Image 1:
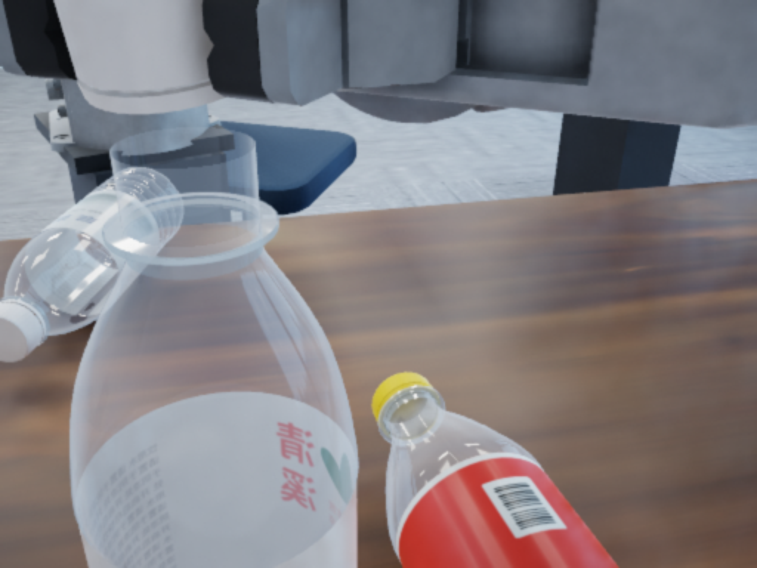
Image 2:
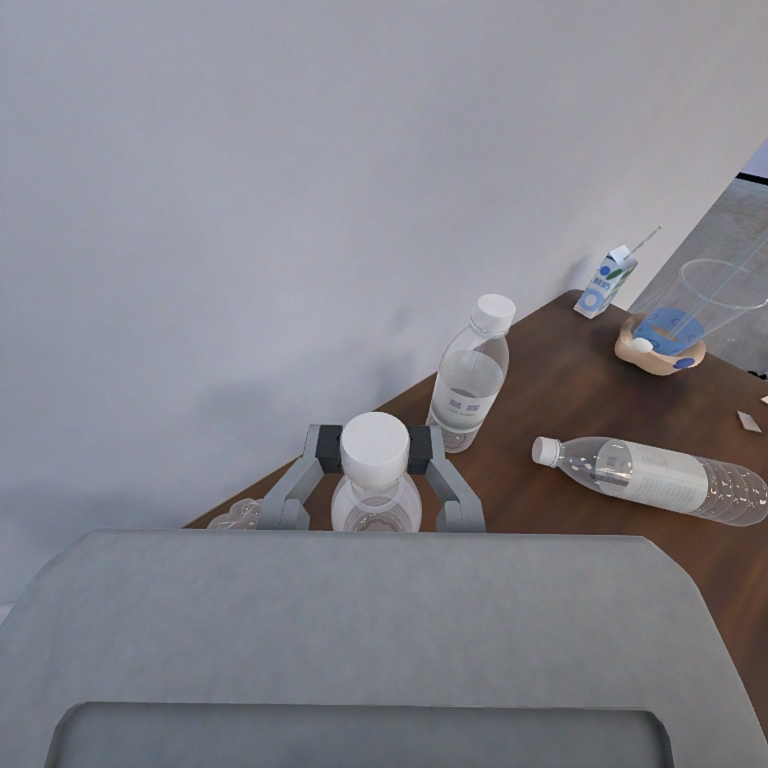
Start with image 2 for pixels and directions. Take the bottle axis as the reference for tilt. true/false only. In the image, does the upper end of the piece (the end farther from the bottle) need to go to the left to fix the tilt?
true
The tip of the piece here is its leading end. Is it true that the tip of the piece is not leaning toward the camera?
No
